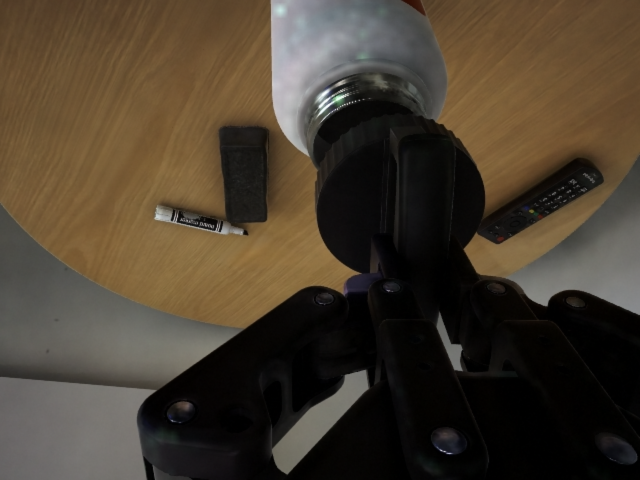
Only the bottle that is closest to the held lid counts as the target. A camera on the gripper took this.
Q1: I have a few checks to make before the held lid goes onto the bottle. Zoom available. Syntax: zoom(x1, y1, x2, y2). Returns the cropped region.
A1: zoom(170, 30, 530, 390)
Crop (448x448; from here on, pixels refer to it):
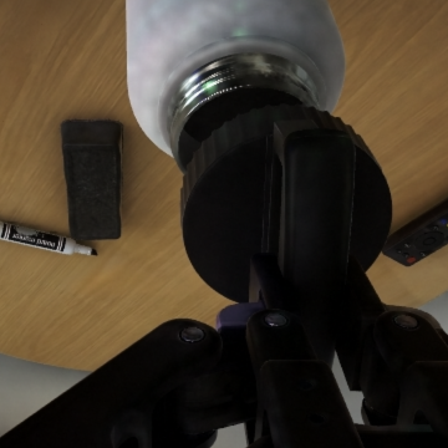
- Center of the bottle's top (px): [247, 145]
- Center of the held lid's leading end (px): [277, 197]
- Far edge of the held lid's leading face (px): [292, 274]
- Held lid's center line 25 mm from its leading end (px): [288, 235]
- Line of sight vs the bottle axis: 43.7°
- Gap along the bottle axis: 29.0 mm
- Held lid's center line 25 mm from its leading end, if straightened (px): [289, 254]
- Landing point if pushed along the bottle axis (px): [265, 141]
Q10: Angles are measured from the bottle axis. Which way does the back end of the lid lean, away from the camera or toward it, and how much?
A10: Toward the camera, 19.1 degrees.
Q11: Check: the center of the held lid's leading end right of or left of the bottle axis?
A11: Right
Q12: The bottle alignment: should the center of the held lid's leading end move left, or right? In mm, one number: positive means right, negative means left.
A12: -6.9
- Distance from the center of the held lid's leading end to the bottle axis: 6.9 mm
